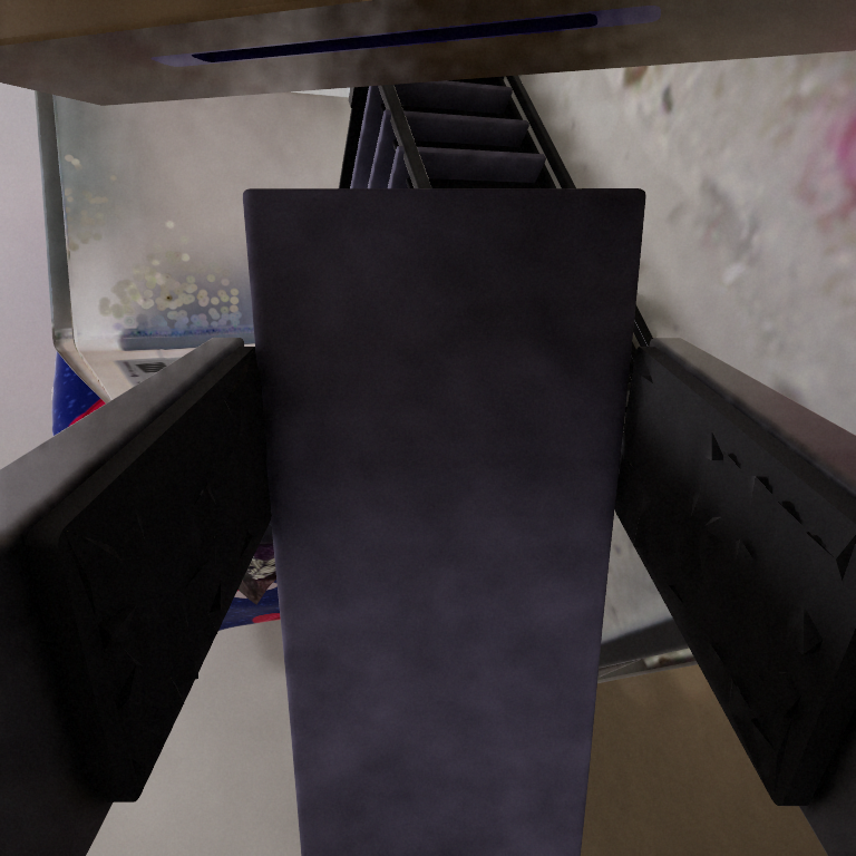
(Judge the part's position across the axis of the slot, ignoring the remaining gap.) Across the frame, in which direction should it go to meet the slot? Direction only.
left
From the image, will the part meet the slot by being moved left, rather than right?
Yes
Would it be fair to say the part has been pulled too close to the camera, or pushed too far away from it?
pulled
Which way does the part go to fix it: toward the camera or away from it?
Away from the camera, 2 mm.
